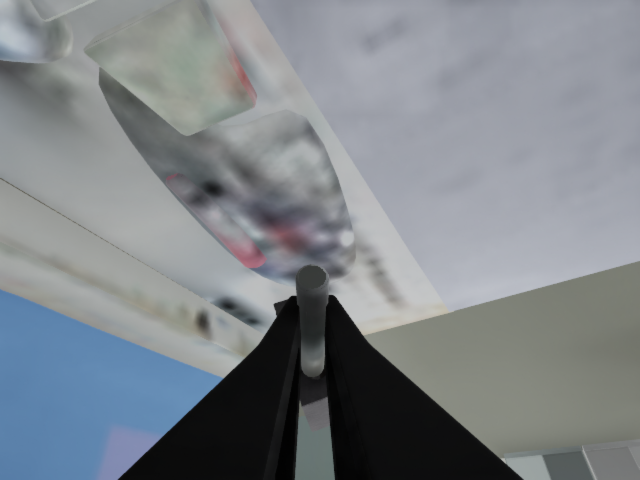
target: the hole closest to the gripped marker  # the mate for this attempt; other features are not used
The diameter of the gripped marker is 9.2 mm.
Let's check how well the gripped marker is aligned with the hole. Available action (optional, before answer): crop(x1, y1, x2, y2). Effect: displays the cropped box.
crop(260, 300, 360, 400)
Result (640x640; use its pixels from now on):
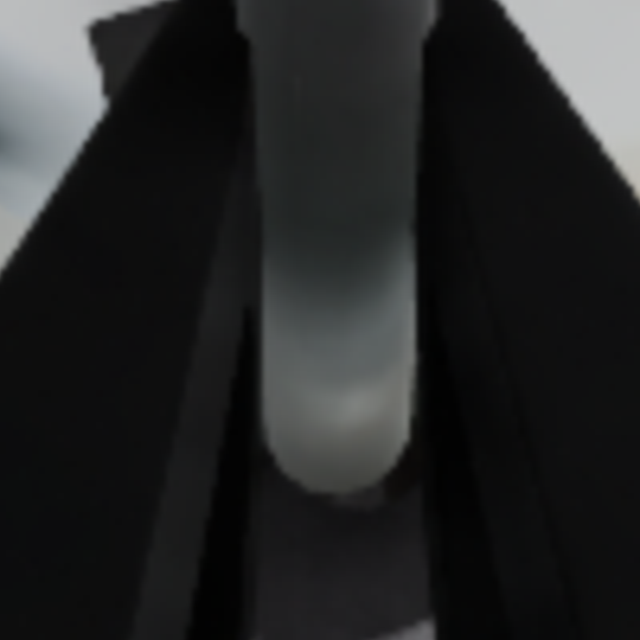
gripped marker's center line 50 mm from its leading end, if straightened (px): (240, 29)
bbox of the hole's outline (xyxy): [282, 347, 442, 509]
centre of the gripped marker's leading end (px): (336, 426)
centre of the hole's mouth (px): (362, 426)
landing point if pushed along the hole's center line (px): (337, 429)
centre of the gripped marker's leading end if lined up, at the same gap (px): (361, 423)
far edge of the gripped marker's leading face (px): (321, 356)
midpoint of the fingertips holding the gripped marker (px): (336, 62)

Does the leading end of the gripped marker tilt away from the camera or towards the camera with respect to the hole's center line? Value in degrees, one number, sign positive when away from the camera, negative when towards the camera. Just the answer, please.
2

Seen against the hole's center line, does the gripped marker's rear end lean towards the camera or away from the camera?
towards
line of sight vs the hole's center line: 21 deg
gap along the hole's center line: 0.001 m

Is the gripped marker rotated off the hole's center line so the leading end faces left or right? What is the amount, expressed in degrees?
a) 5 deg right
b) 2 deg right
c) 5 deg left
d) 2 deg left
c

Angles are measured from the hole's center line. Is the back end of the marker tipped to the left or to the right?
right
